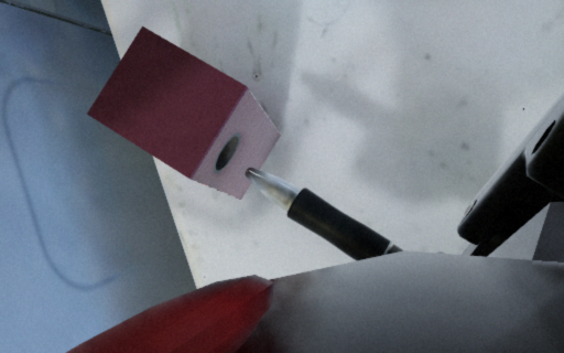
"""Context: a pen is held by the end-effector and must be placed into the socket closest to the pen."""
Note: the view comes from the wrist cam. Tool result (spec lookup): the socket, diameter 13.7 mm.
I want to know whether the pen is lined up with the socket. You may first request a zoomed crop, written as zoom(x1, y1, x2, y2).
zoom(170, 20, 400, 250)
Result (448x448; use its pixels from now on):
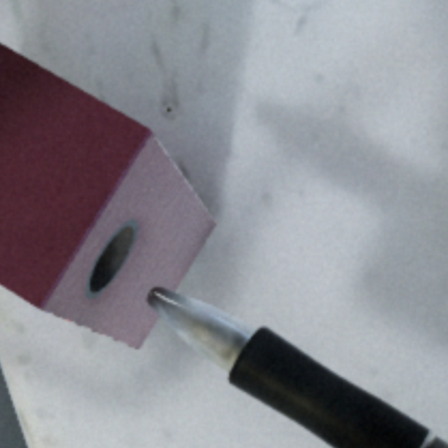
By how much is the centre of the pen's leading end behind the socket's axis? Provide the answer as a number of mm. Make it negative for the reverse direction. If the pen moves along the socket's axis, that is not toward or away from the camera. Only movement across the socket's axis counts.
-8
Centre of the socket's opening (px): (112, 259)
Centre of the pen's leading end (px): (150, 293)
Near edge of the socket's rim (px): (102, 253)
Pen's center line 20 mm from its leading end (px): (250, 355)
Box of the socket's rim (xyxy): [89, 226, 133, 292]
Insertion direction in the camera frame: [-0.84, -0.51, 0.19]
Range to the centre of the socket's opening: 19.2 cm
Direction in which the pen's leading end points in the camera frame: [-0.84, -0.52, 0.18]
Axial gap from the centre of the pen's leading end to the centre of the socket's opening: 11 mm
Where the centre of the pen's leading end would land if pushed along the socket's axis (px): (95, 259)
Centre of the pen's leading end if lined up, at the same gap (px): (164, 291)
